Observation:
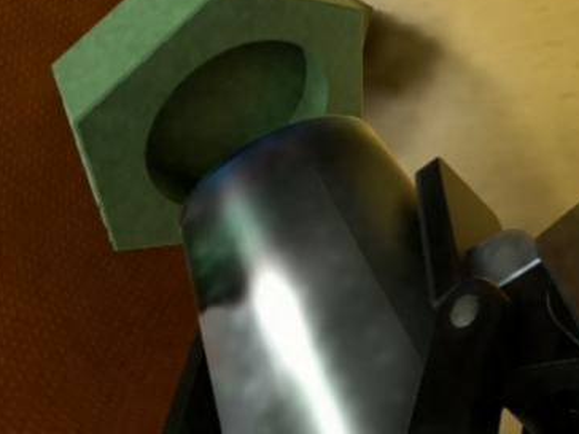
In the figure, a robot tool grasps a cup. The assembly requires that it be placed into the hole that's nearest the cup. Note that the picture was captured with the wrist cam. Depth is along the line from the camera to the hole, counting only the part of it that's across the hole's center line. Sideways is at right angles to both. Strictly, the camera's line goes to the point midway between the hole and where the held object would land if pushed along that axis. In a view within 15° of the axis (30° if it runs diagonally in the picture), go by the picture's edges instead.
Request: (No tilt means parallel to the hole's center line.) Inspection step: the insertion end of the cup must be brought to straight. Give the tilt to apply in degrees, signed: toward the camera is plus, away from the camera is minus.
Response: -13°
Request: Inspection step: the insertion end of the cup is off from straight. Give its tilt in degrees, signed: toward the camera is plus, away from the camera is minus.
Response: 13°
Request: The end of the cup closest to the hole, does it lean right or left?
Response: It leans right.
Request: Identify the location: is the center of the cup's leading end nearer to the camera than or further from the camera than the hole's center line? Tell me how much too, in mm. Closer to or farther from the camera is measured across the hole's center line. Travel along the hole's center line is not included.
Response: 0 mm
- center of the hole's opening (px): (244, 126)
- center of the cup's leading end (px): (279, 177)
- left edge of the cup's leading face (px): (185, 231)
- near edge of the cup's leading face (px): (245, 139)
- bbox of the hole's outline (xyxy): [146, 40, 327, 207]
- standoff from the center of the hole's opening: 21 mm
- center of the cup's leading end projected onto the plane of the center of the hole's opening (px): (243, 127)
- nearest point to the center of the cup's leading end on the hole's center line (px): (280, 176)
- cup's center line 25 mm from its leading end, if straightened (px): (332, 251)
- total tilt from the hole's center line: 16°
